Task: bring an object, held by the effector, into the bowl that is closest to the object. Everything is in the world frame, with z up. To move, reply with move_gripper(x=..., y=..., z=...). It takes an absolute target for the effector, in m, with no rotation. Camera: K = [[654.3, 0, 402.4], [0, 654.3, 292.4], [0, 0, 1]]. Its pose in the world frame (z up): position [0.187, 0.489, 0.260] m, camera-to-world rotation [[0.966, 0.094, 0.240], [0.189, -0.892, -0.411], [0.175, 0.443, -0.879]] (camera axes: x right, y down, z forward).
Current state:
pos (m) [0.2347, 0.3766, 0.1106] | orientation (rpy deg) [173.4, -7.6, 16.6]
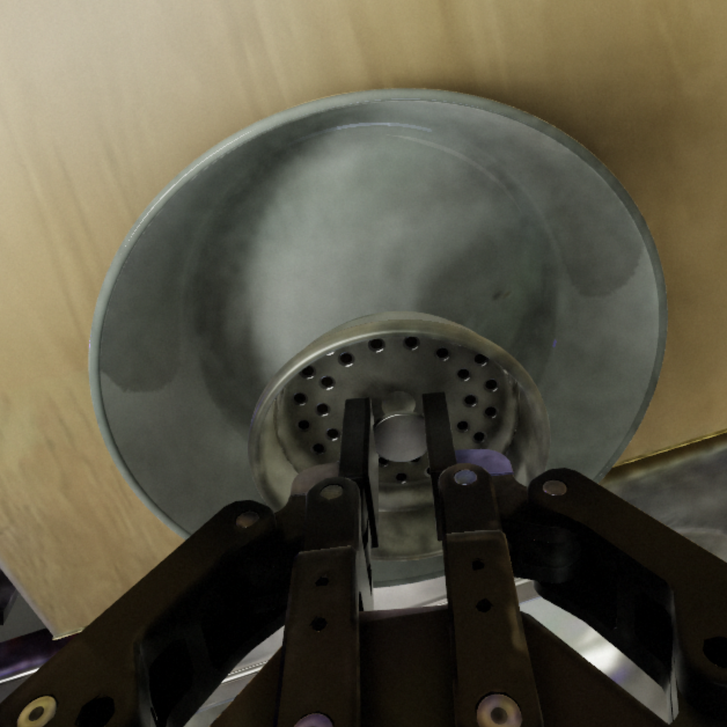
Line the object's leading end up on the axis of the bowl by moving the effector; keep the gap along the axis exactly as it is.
move_gripper(x=0.2364, y=0.3783, z=0.1106)

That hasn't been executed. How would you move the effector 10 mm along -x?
move_gripper(x=0.2247, y=0.3766, z=0.1106)
